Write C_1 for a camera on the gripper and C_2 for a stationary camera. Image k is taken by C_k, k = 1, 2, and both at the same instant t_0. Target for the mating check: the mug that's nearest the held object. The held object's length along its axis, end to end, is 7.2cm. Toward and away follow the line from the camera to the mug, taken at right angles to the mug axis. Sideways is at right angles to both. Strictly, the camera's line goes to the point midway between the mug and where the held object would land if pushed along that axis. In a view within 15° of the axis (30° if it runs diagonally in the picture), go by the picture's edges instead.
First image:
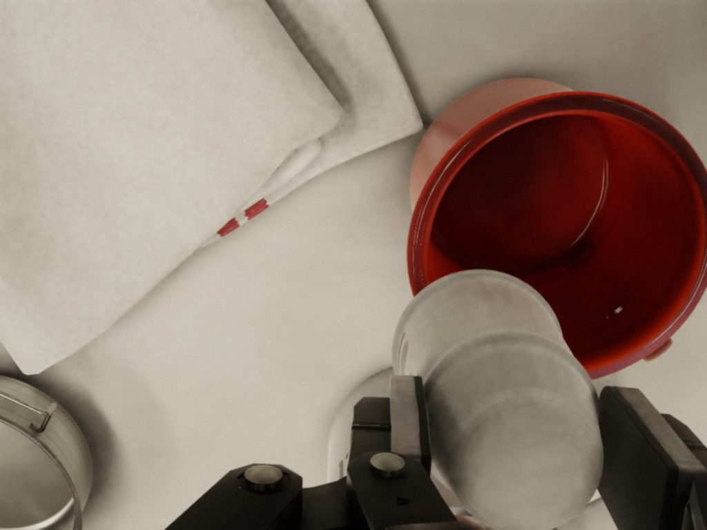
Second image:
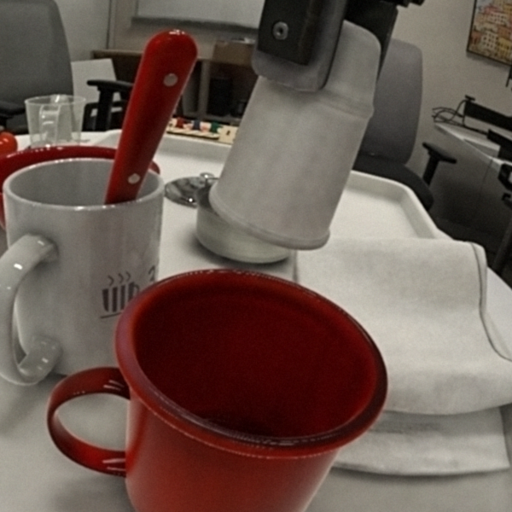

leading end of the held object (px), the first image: (476,352)
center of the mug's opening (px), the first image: (561,250)
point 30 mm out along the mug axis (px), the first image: (591,289)
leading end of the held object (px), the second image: (269,214)
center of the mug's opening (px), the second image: (258,337)
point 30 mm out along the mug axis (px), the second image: (278,255)
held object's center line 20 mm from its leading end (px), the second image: (288,165)
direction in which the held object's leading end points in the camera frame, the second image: [-0.22, 0.74, 0.63]
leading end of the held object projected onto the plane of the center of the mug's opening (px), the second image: (255,284)
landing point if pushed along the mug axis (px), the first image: (461,308)

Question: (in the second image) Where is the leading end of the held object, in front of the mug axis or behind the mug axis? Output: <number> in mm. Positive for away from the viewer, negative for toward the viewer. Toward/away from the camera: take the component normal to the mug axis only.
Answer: 33.6

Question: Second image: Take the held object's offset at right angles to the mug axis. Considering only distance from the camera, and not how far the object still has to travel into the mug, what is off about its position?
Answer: It is too far from the camera

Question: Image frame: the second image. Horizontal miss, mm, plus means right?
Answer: -5.4 mm

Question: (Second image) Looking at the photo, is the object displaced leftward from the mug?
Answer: Yes

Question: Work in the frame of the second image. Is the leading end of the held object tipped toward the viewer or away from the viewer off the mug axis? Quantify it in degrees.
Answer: 2° away

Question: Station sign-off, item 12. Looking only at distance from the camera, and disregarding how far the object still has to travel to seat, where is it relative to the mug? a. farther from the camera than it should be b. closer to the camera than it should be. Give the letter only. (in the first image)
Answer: a

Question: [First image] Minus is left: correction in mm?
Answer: 34.0 mm

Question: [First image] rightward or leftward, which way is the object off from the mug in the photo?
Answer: leftward

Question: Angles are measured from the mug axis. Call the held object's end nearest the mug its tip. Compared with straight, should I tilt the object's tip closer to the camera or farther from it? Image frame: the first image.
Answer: Closer to the camera.
